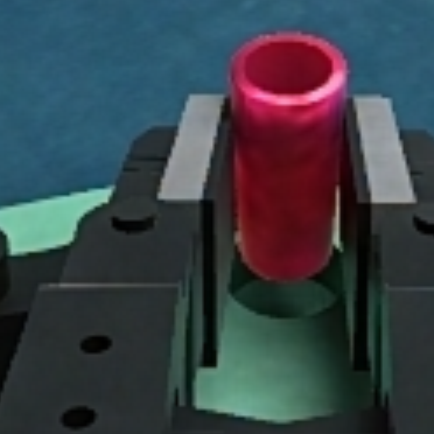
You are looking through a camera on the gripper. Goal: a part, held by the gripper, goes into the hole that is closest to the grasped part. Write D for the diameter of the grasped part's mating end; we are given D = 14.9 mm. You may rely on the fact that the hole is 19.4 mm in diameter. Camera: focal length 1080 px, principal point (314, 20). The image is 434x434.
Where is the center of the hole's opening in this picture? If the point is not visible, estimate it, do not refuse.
(285, 270)
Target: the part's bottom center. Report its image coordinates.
(286, 248)
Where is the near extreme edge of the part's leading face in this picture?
(285, 284)
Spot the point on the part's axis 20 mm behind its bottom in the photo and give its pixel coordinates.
(287, 152)
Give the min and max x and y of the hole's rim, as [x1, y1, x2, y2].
[222, 227, 348, 318]
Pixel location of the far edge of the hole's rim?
(286, 227)
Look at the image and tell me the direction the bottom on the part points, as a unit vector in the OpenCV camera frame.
[-0.02, 0.82, 0.58]
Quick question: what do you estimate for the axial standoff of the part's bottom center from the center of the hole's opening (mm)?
2.0
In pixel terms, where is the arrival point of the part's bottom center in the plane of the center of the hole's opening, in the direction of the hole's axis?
(286, 257)
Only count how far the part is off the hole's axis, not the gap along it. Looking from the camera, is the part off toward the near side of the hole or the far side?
Far side
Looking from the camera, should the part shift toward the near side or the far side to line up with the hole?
Near side
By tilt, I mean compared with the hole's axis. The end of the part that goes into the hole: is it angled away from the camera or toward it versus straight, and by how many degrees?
Away from the camera, 4°
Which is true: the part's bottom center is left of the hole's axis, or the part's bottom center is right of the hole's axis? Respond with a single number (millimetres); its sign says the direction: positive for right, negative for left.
0.0
